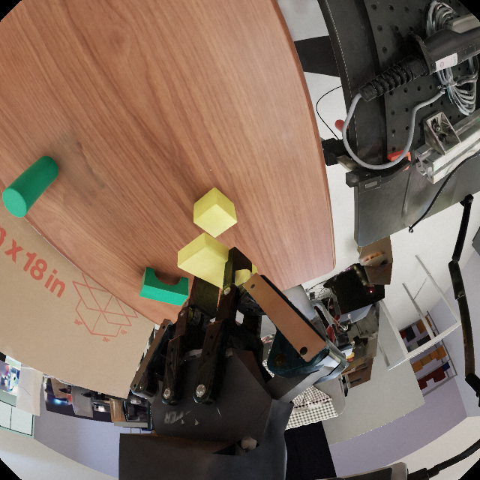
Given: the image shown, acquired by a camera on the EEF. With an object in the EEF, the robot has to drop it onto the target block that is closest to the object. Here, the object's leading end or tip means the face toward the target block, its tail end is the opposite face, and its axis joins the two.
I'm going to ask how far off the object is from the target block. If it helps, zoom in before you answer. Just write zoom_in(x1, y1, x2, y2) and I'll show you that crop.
zoom_in(130, 180, 260, 310)
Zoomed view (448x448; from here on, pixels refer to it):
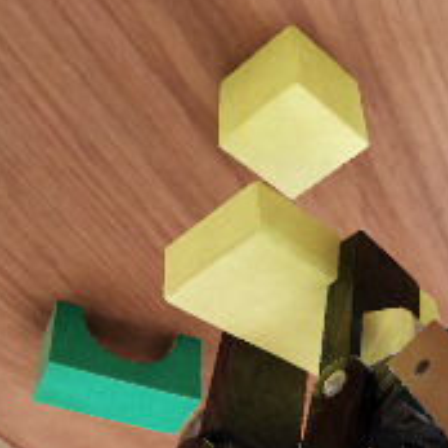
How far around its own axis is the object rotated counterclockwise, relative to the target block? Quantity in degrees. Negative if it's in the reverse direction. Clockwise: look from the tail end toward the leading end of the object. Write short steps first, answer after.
Across its leading end, its midline runs from (263, 302) to (356, 243)
Matched to the target block, that would run from (262, 301) to (357, 244)
So it's rolled about 1° counterclockwise
=> 1
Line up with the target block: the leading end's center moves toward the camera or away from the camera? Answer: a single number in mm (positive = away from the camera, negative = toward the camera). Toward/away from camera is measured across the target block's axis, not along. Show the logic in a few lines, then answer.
Leading end at (307, 274), target block at (294, 146)
Gap along the axis ≈ 42.5 mm
Pushed straight on, it lands at (295, 153)
Its miss has a component of 7.4 px away from the camera
Scale that way ≈ 2.94 px/mm
Offset = 7.4 / 2.94 = 2.5 mm
=> -2.5
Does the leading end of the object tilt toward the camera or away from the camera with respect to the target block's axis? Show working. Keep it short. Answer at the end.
Leading end at (307, 274)
10 mm back along its center line: (311, 310)
If it were straight, that would be at (311, 308)
The difference has a component of 2.0 px away from the camera
At about 2.9 px/mm, that's 2.0 / 2.9 = 0.7 mm
Its tail end leans asin(0.7 / 10) = 4° that way, so its leading end points toward the camera
=> Toward
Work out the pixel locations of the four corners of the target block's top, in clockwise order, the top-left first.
(216, 146), (297, 80), (371, 146), (291, 204)
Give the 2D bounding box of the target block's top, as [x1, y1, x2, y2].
[216, 80, 371, 204]
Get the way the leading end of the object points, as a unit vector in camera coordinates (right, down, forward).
[-0.14, -0.74, 0.66]
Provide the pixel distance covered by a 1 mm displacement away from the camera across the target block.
3.0
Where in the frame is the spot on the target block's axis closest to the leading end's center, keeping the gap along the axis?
(306, 266)
